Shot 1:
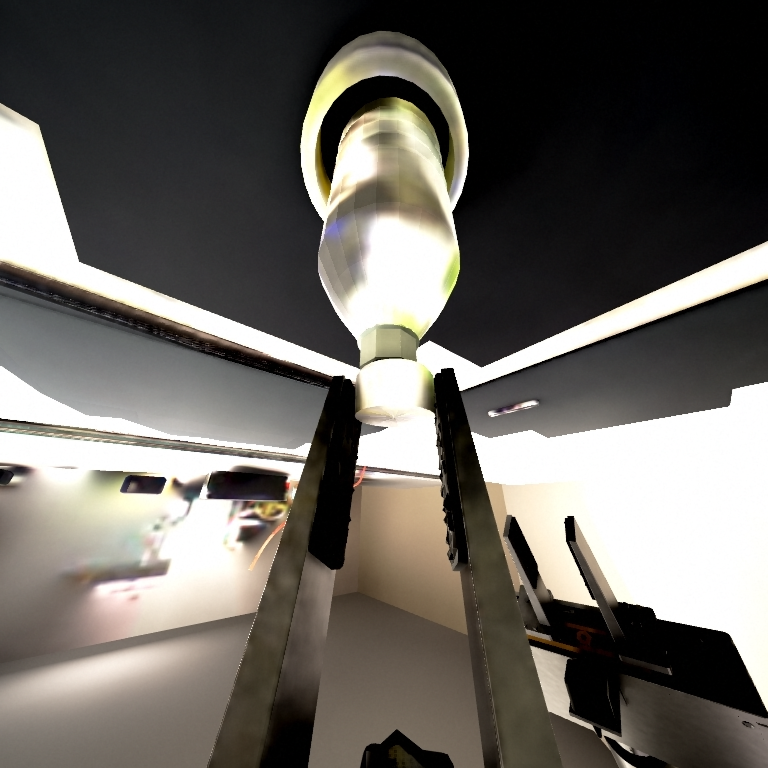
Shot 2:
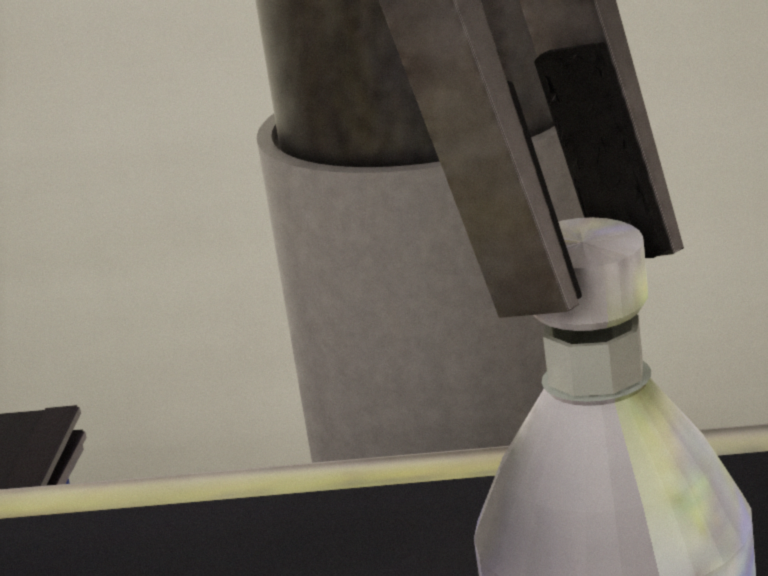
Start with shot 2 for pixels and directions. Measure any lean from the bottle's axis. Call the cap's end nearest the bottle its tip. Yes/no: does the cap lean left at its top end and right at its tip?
no
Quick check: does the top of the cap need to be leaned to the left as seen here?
Yes.
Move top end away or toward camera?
away
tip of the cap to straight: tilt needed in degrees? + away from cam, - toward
-3°
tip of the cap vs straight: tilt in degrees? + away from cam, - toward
+3°
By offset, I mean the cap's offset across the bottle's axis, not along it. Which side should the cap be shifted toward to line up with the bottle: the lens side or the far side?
the lens side
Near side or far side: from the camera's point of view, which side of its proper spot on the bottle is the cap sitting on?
Far side
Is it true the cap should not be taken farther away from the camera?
Yes
